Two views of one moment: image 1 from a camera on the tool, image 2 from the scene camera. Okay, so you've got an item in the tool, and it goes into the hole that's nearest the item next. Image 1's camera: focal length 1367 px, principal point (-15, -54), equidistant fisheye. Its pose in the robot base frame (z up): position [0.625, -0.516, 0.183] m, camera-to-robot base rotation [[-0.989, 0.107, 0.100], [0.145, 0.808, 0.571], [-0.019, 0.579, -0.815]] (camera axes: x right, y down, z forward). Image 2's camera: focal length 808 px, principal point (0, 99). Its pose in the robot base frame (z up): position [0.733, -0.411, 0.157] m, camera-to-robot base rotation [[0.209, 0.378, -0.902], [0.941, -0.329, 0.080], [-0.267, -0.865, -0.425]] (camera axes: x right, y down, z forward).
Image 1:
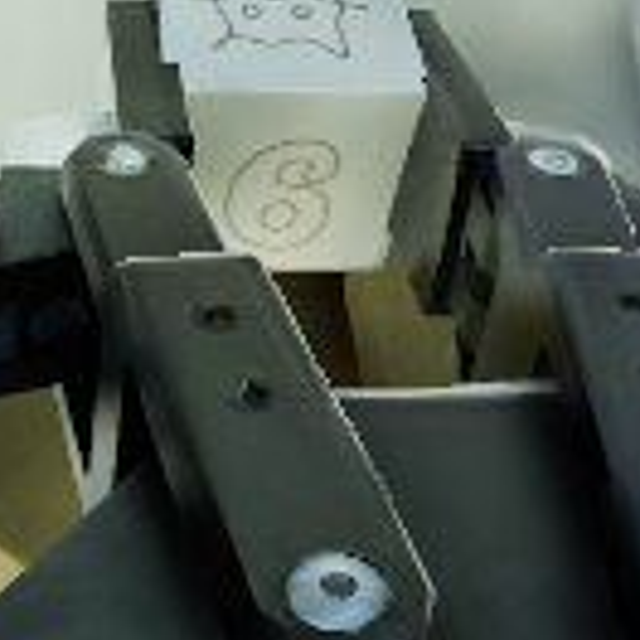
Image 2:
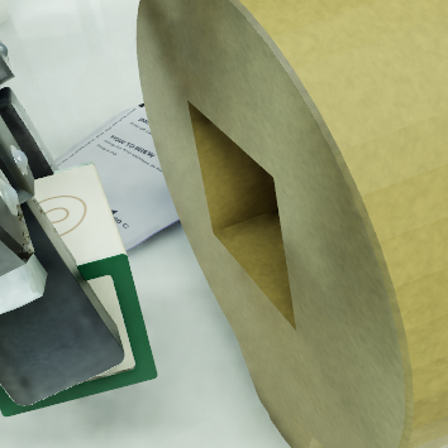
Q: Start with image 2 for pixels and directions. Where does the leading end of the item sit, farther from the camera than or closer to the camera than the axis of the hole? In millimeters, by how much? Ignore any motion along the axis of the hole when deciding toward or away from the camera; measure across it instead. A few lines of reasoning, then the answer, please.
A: Image 2: leading end at (124, 264), hole at (238, 209)
Image 1: leading end at (253, 185), hole at (251, 320)
Let g be the gap along the axis, d the offset away from image 2's camera, and s the offset downward in image 2
s ≈ 2.2 mm
In image 2 it looks 23.6 mm out along the axis: 0.95 g + 0.3 d = 23.6
In image 1 it looks 0.5 mm across the axis (right is positive): 0.71 d - 0.7 s = 0.5
Solving: g = 23.9 mm, d = 2.9 mm
So: Farther, 2.9 mm

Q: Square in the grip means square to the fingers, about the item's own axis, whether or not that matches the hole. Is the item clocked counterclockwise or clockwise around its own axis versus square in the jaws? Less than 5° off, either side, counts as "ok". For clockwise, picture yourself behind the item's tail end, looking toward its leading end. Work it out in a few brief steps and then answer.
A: Across its leading end, its midline runs from (108, 201) to (139, 321)
Square in the fingers, that would run from (108, 200) to (140, 322)
So it's rolled about 1° clockwise
So: ok

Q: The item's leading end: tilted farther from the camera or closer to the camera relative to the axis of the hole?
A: Closer

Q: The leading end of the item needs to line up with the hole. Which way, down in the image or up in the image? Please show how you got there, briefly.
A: Leading end at (124, 264), hole at (238, 209)
Gap along the axis ≈ 23.8 mm
Pushed straight in, it lands at (239, 221)
Its miss has a component of 11.9 px down in the image
Scale that way ≈ 5.36 px/mm
Offset = 11.9 / 5.36 = 2.2 mm
So: Up

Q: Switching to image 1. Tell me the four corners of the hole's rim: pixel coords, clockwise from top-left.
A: (126, 244), (349, 220), (390, 402), (139, 430)

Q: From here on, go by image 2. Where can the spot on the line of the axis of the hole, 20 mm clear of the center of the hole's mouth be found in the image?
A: (141, 245)

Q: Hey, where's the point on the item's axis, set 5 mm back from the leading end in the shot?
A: (99, 271)

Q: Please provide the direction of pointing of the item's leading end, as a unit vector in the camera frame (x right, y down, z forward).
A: [0.96, -0.27, -0.05]

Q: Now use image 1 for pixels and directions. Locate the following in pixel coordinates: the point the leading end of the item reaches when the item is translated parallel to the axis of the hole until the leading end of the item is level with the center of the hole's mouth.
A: (254, 300)
